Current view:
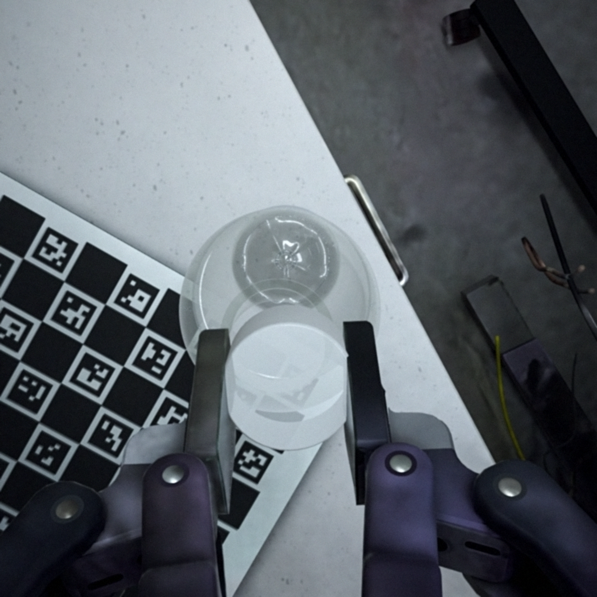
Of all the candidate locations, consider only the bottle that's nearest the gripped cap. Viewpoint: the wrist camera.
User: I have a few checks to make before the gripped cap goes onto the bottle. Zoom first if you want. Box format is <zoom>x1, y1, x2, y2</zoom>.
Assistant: <zoom>160, 190, 440, 470</zoom>
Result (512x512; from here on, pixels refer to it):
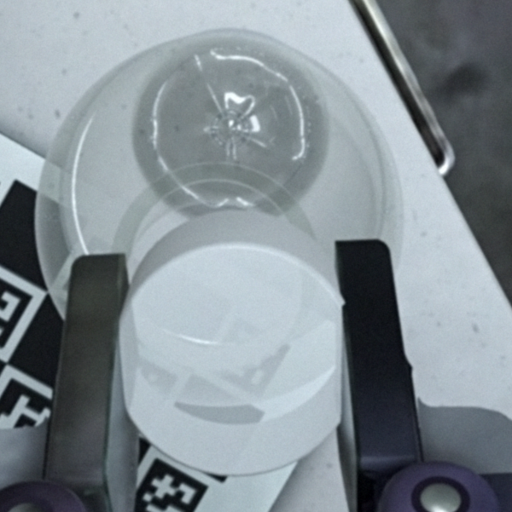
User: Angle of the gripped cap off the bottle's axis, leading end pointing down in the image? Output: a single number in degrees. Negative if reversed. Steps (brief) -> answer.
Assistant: Leading end at [236, 319]
10 mm back along its center line: [236, 342]
If it were straight, that would be at [236, 337]
The difference has a component of 5.6 px down in the image
At about 7.82 px/mm, that's 5.6 / 7.82 = 0.7 mm
Its rear end leans asin(0.7 / 10) = 4° that way, so its leading end points up in the image
Answer: -4
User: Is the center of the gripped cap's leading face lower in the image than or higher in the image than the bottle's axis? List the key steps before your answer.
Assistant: Leading end at [236, 319], bottle at [214, 268]
Gap along the axis ≈ 32.7 mm
Pushed straight on, it lands at [237, 272]
Its miss has a component of 4.0 px down in the image
Scale that way ≈ 6.27 px/mm
Offset = 4.0 / 6.27 = 0.6 mm
Answer: Lower
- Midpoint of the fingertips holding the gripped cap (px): [235, 300]
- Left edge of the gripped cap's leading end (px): [124, 319]
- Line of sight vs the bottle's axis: 11°
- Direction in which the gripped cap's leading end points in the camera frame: [-0.01, -0.20, 0.98]
